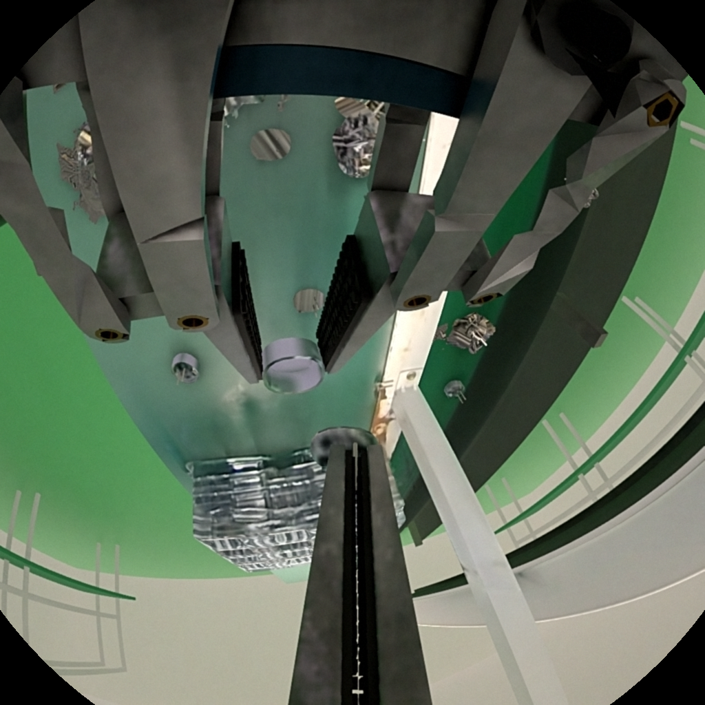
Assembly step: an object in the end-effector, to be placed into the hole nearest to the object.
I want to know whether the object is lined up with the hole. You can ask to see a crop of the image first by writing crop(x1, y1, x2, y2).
crop(220, 340, 410, 530)
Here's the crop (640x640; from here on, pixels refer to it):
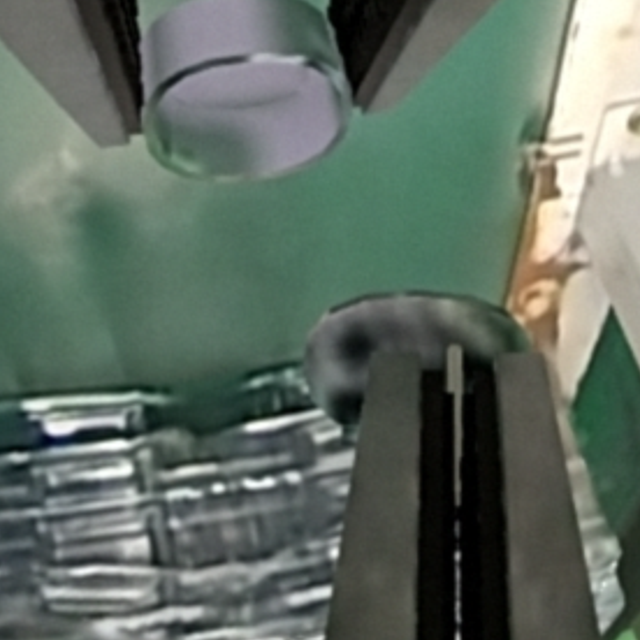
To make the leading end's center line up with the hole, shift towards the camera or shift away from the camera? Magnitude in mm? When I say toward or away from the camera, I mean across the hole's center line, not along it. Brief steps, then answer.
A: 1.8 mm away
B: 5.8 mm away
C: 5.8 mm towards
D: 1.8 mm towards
Leading end at (418, 366), hole at (249, 120)
Gap along the axis ≈ 38.6 mm
Pushed straight in, it lands at (344, 109)
Its miss has a component of 10.1 px away from the camera
Scale that way ≈ 5.49 px/mm
Offset = 10.1 / 5.49 = 1.8 mm
Final answer: D
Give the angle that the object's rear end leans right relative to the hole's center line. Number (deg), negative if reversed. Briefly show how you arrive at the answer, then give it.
Leading end at (418, 366)
10 mm back along its center line: (417, 432)
If it were straight, that would be at (443, 449)
The difference has a component of 22.9 px left
At about 10.26 px/mm, that's 22.9 / 10.26 = 2.2 mm
Its rear end leans asin(2.2 / 10) = 13° that way, so its leading end points right
Final answer: -13
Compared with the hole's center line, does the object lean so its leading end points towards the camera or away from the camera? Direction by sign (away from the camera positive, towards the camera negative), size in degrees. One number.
21
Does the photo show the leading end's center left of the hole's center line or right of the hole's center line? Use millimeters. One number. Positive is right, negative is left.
12.2
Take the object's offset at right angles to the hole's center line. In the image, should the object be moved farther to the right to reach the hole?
No
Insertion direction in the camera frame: [-0.26, -0.65, 0.71]
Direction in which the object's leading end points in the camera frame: [0.00, -0.38, 0.93]
